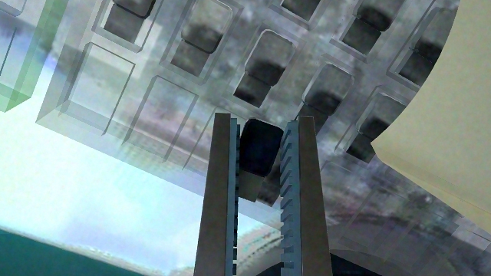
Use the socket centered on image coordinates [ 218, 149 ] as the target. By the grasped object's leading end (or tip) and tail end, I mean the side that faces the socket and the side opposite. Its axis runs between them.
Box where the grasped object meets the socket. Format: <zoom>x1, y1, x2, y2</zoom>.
<zoom>170, 0, 380, 210</zoom>
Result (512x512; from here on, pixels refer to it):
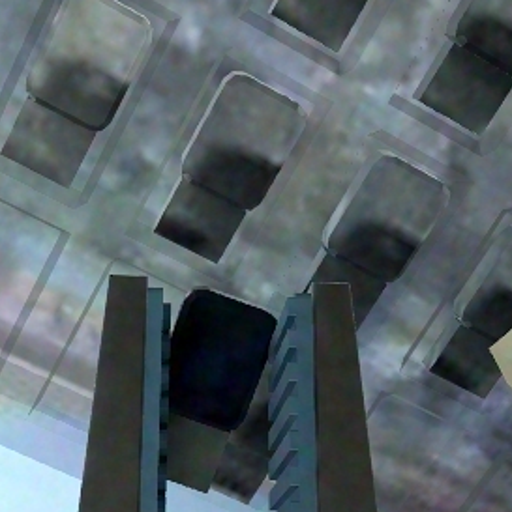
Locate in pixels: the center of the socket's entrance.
[118, 363]
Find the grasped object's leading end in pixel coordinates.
[201, 384]
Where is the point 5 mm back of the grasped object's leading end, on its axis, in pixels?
[202, 390]
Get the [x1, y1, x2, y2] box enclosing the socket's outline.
[25, 254, 215, 463]
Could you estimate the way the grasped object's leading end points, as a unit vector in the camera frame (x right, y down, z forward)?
[-0.01, -0.15, 0.99]
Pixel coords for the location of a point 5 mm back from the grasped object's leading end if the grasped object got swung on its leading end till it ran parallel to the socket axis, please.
[203, 397]
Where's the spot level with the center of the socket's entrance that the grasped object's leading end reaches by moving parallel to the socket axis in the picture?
[195, 337]
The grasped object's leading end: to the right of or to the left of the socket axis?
right
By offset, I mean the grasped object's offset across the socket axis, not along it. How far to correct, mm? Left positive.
13.4 mm
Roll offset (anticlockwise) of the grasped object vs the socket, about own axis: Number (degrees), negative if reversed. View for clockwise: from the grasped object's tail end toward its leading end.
+8
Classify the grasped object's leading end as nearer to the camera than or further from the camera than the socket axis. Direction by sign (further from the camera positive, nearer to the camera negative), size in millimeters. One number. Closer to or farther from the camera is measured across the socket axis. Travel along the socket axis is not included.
-4.5
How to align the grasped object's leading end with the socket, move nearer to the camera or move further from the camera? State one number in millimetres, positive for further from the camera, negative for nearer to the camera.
+4.5
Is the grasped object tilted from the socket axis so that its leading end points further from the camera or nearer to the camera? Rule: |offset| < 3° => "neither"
further
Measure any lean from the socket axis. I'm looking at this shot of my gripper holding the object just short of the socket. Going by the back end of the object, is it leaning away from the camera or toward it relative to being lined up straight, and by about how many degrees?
Toward the camera, 13°
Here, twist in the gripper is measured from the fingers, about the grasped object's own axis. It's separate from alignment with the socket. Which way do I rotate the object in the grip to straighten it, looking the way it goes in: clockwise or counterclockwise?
counterclockwise
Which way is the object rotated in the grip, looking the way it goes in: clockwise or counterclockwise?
clockwise
